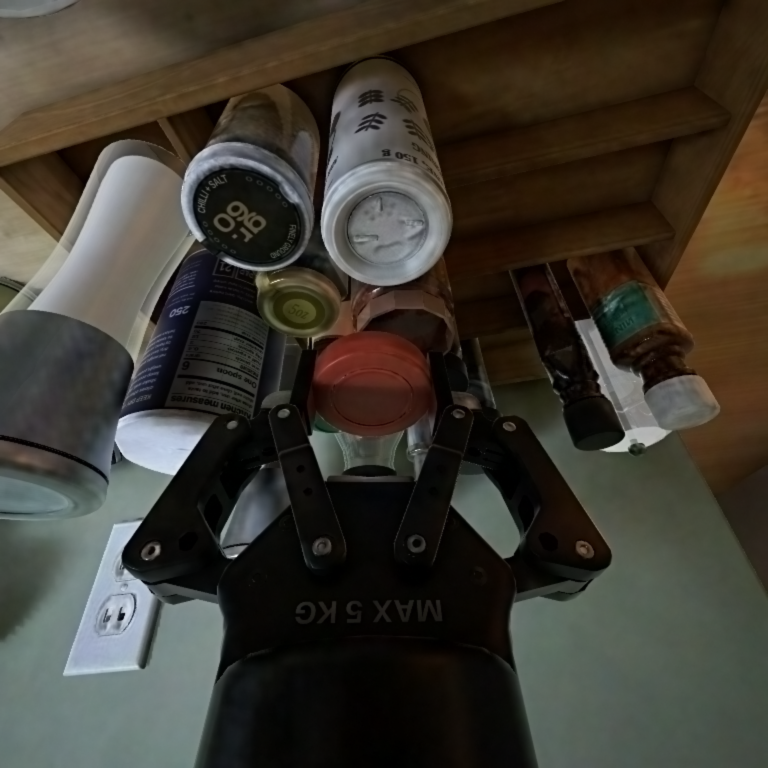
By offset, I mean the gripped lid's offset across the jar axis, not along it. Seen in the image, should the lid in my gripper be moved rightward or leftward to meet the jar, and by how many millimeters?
Rightward, 17.2 mm

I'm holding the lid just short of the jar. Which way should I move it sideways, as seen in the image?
Right.

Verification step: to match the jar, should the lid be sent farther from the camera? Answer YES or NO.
NO

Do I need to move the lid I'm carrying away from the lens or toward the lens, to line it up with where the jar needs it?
I need to move it toward the lens.

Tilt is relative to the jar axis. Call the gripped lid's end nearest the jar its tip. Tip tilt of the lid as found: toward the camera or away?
As found, the tip is tilted 12° away from the camera.
